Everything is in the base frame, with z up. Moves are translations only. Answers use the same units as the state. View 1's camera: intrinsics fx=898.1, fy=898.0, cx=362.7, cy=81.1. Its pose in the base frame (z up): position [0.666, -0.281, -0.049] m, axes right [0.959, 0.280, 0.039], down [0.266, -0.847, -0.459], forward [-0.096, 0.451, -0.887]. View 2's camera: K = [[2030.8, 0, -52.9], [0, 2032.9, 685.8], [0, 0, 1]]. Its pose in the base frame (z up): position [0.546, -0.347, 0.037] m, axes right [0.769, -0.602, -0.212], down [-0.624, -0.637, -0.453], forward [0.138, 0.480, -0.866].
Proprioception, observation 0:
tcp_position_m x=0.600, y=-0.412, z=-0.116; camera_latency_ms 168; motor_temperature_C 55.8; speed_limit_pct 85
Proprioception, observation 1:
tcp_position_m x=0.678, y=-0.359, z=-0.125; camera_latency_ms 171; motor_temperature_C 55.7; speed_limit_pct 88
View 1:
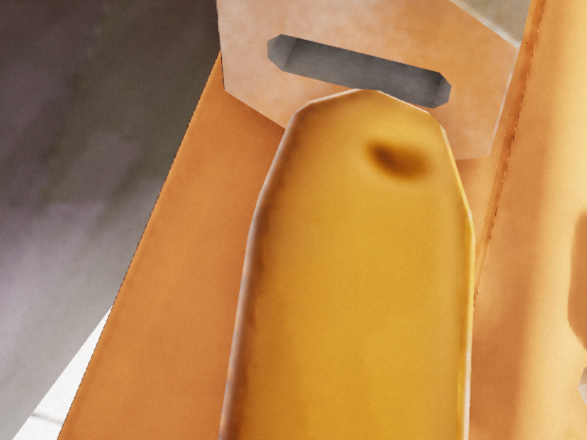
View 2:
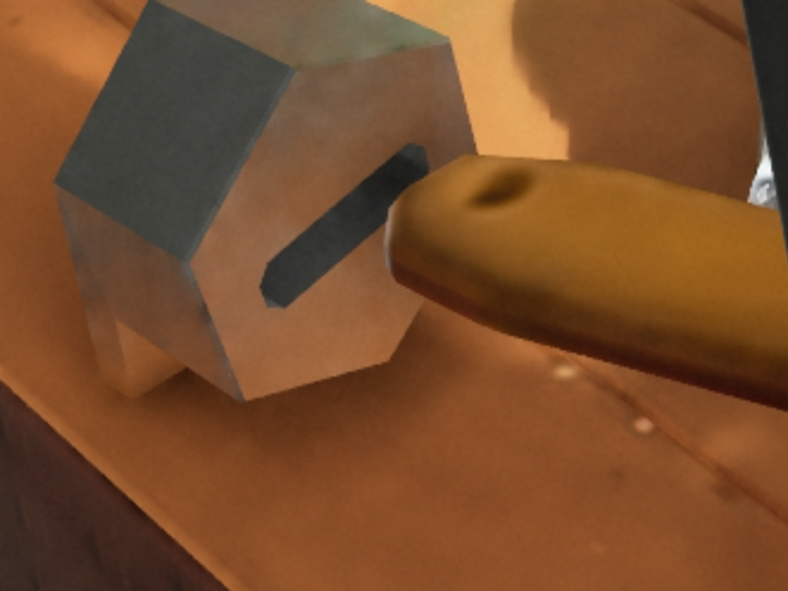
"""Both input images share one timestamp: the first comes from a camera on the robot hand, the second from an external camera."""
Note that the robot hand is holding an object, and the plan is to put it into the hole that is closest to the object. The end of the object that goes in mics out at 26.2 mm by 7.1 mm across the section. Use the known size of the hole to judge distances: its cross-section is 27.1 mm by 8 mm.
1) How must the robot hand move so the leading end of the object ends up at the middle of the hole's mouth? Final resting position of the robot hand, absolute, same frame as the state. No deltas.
x=0.673, y=-0.353, z=-0.130
